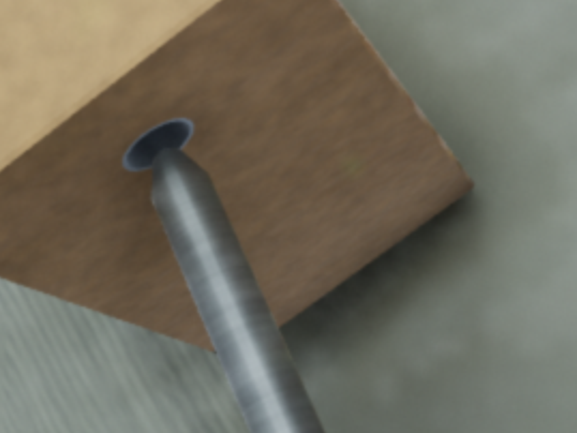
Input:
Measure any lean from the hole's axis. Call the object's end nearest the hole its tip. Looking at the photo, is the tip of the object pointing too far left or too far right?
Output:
It's pointing too far right.
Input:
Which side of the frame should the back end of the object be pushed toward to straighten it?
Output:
Right
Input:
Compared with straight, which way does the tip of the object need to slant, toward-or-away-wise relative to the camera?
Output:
Toward the camera
